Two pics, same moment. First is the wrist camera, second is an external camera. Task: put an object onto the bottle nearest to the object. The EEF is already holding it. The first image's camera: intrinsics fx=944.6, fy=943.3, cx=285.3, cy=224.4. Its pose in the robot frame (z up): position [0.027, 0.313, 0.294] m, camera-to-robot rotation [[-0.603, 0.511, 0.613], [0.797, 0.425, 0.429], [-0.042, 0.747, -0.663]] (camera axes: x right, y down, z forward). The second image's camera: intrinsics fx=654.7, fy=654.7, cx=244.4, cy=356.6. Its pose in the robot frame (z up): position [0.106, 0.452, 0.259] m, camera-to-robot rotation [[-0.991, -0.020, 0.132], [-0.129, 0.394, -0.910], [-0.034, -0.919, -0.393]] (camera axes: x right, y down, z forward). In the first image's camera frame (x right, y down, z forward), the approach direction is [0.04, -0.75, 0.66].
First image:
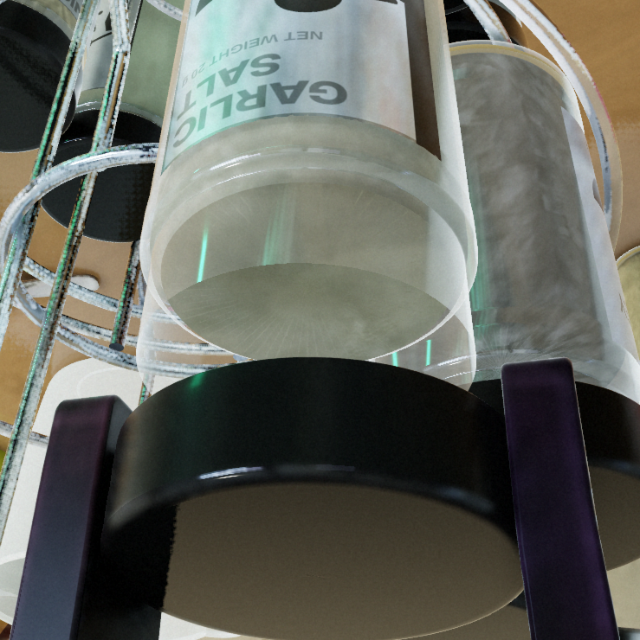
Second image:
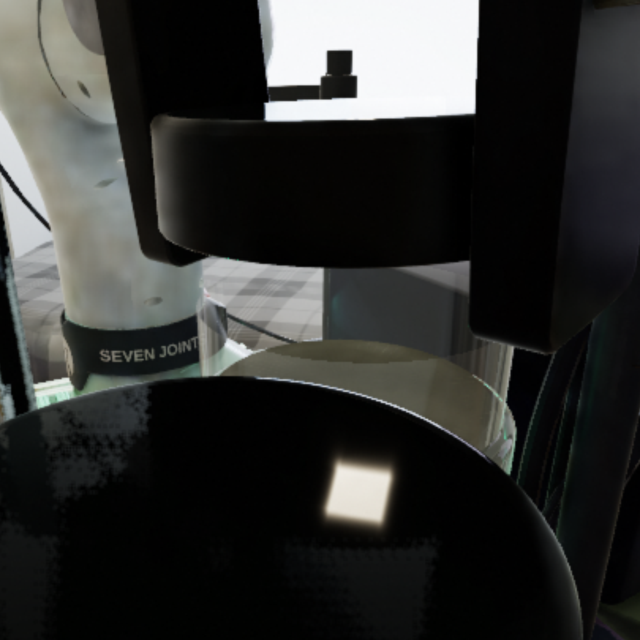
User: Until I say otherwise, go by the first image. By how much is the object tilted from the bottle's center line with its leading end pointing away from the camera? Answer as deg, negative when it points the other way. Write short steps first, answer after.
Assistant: If it were straight, the object would be seen about 63° from end-on
It's seen about 63° from end-on
Its back end leans 63 - 63 = 0°
=> 0

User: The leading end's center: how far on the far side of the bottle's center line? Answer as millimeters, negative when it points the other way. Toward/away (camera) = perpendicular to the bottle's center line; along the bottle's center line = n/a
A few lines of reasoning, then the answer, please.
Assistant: The first image: leading end at (317, 466), bottle at (306, 286)
The second image: leading end at (349, 217), bottle at (347, 389)
Let g be the gap along the axis, d the offset away from the first image's camera, and s the offset to the right in the first image
s ≈ 1.9 mm
In the first image it looks 20.1 mm out along the axis: 0.79 g + 0.61 d - 0.01 s = 20.1
In the second image it looks 20.3 mm out along the axis: 0.9 g - 0.28 d - 0.34 s = 20.3
Solving: g = 23.9 mm, d = 2.0 mm
=> 2.0
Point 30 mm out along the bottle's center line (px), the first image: (299, 508)
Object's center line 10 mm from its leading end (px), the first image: (316, 553)
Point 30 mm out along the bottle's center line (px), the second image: (354, 161)
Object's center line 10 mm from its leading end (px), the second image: (351, 128)
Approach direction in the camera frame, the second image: [0.03, 0.92, 0.39]
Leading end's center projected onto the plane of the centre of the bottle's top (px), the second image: (344, 398)
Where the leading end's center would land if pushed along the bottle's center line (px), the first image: (321, 296)

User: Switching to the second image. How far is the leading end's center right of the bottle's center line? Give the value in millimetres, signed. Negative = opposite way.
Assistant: -0.4
